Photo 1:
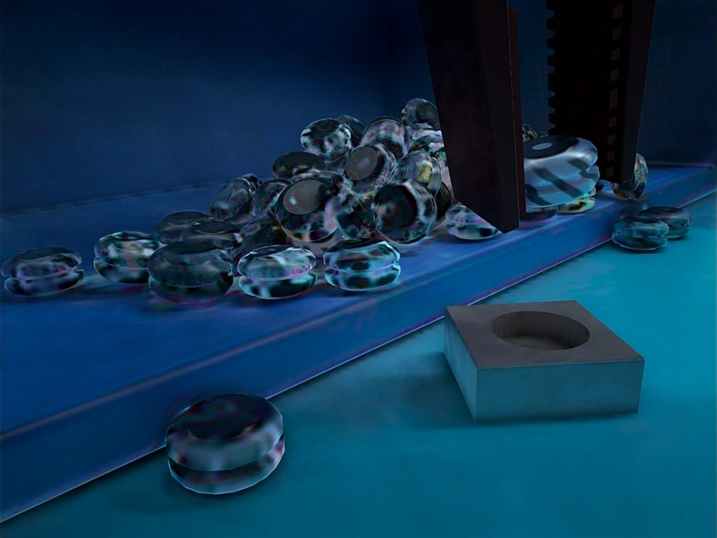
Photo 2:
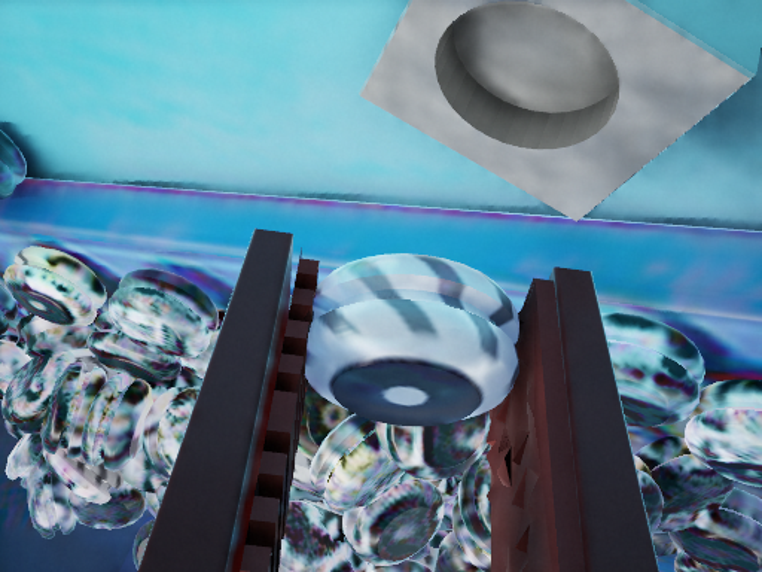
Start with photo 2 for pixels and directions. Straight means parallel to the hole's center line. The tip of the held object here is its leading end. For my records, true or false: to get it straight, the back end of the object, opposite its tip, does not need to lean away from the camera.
False
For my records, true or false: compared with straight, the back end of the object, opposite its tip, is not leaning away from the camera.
True
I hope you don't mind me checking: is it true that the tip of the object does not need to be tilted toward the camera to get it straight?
No
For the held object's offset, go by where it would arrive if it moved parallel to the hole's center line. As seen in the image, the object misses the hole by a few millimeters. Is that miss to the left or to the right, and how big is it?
To the left, 2.4 mm
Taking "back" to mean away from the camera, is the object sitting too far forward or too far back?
too far back
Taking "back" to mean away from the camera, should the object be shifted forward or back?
forward
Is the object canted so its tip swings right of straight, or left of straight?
Left
